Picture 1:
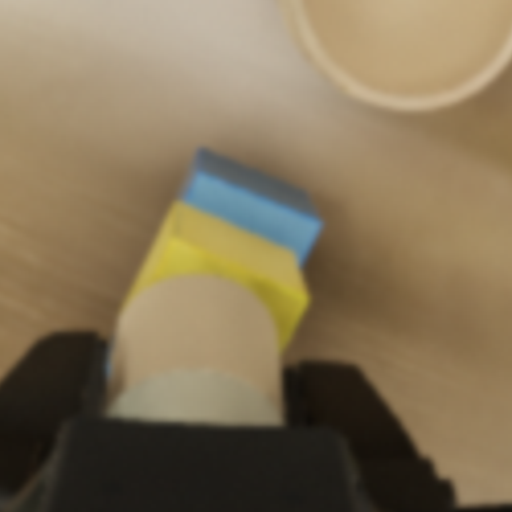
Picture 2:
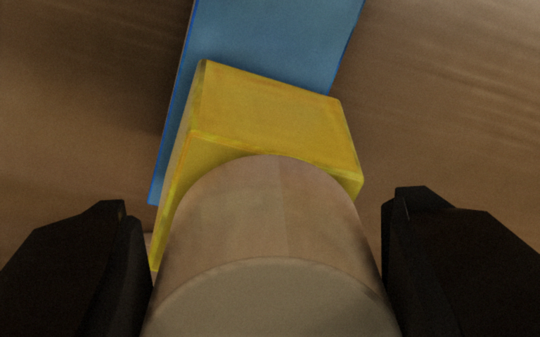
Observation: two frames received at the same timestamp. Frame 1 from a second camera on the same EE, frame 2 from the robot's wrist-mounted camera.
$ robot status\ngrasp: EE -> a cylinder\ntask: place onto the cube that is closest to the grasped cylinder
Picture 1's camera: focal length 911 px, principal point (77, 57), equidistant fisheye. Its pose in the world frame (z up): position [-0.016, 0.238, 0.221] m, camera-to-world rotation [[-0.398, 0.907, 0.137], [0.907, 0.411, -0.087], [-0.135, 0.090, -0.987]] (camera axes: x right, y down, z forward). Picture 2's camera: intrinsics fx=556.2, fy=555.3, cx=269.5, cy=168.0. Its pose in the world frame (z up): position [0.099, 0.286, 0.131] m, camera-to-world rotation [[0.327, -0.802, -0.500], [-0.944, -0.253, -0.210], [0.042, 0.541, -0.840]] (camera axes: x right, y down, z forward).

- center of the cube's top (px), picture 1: (208, 333)
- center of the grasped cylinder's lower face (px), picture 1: (196, 341)
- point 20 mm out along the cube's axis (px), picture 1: (208, 378)
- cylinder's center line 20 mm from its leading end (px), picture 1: (193, 406)
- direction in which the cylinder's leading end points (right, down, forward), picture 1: [0.13, -0.28, 0.95]
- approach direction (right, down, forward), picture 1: [0.14, -0.09, 0.99]
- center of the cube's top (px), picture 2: (251, 227)
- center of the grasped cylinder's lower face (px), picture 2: (266, 241)
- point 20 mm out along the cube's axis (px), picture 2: (253, 321)
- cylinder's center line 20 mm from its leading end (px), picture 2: (269, 320)
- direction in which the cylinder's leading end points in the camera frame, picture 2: [-0.03, -0.37, 0.93]
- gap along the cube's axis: 4 mm
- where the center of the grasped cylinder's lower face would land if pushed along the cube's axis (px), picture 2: (265, 226)
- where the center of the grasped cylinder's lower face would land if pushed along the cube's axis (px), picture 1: (196, 333)

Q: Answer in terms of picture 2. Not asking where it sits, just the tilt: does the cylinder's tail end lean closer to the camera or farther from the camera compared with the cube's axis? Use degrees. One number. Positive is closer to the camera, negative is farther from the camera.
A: 11

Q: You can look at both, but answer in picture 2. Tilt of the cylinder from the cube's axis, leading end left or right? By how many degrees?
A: right, 1°

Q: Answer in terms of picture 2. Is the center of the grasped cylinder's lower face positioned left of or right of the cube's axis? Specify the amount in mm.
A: right, 2 mm

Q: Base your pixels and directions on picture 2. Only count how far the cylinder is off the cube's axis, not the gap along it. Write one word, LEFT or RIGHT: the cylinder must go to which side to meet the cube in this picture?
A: LEFT

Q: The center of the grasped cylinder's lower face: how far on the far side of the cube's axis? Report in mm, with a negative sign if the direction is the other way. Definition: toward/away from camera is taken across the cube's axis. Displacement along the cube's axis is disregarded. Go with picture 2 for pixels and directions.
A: 0
